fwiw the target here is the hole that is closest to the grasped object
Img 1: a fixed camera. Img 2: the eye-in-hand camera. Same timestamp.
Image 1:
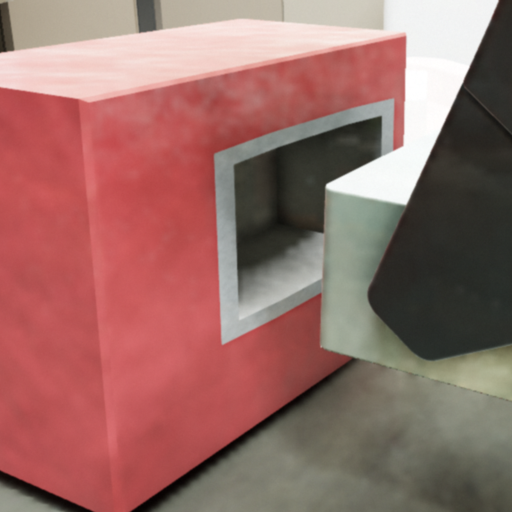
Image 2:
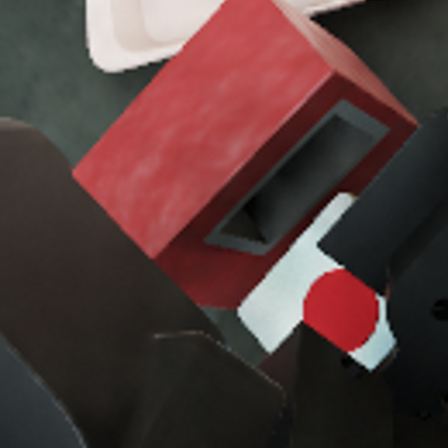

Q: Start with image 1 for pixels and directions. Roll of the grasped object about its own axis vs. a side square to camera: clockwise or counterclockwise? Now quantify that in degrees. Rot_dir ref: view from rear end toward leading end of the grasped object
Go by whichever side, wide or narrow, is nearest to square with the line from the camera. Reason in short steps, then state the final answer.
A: Across its leading end, its midline runs from x=379, y=297 to x=387, y=153
Square to the camera, that would run from x=367, y=301 to x=399, y=152
So it's rolled about 21° counterclockwise
Answer: Counterclockwise, 21°
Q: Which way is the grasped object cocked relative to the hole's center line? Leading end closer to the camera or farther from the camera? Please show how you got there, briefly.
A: If it were straight, the grasped object would be seen about 62° from end-on
It's seen about 67° from end-on
Its rear end leans 67 - 62 = 5° farther from the camera, so its leading end points closer to the camera
Answer: Closer
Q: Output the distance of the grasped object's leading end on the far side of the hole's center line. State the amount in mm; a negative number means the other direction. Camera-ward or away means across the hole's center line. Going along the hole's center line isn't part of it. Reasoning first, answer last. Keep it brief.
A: Image 1: leading end at x=383, y=227, hole at x=316, y=210
Image 2: leading end at x=309, y=256, hole at x=299, y=183
Let g be the gap along the axis, d the offset away from image 1's camera, and s the offset downward in image 1
s ≈ 0.6 mm
In image 1 it looks 9.7 mm out along the axis: 0.84 g + 0.54 d = 9.7
In image 2 it looks -8.5 mm across the axis (right is positive): 1.0 d - 0.08 s = -8.5
Solving: g = 17.0 mm, d = -8.5 mm
Answer: -8.5
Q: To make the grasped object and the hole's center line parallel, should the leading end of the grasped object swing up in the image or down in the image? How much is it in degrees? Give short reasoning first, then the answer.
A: Leading end at x=383, y=227
10 mm back along its center line: x=449, y=241
If it were straight, that would be at x=447, y=240
The difference has a component of 0.9 px down in the image
At about 7.4 px/mm, that's 0.9 / 7.4 = 0.1 mm
Its rear end leans asin(0.1 / 10) = 1° that way, so its leading end points up in the image
Answer: Down, 1°
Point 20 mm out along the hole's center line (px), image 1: x=429, y=232
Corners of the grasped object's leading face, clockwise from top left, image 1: x=320, y=187, x=441, y=126, x=430, y=257, x=314, y=347
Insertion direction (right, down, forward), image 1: [-0.85, -0.19, 0.50]
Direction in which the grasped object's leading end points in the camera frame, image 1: [-0.89, -0.20, 0.41]
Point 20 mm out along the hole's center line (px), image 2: x=345, y=243
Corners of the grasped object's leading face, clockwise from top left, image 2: x=342, y=188, x=379, y=202, x=280, y=313, x=235, y=311
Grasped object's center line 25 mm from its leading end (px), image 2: x=378, y=332
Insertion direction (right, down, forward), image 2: [-0.54, -0.67, 0.50]
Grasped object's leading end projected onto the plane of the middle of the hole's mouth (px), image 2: x=271, y=204
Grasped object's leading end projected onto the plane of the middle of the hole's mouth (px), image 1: x=285, y=207
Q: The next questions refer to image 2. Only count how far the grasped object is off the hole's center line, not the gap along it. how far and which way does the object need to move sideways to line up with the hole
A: 8.5 mm right
